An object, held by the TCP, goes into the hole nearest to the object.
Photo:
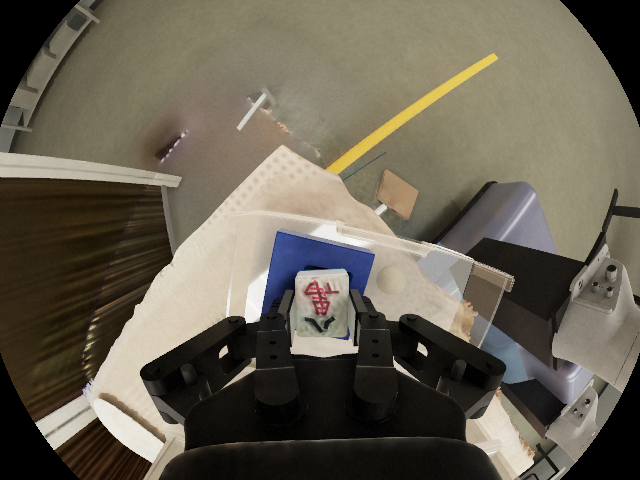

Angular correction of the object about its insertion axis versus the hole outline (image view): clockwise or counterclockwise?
clockwise
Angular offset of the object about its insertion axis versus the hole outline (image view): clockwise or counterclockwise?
counterclockwise
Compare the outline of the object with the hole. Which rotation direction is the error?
Counterclockwise
